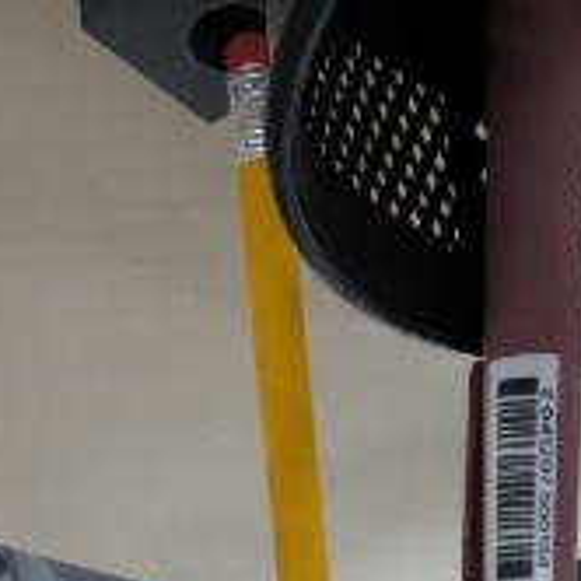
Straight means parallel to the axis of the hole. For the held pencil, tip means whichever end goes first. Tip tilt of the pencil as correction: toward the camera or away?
As correction, the tip should be tilted 4° away from the camera.

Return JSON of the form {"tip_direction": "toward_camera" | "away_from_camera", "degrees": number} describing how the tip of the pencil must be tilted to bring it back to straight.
{"tip_direction": "away_from_camera", "degrees": 4}

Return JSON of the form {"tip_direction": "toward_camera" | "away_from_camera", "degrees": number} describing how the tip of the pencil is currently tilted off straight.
{"tip_direction": "toward_camera", "degrees": 4}

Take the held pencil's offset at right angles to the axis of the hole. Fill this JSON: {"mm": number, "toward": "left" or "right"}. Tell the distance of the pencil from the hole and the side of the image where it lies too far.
{"mm": 2.0, "toward": "right"}

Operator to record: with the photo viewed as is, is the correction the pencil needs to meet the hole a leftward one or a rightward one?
Leftward
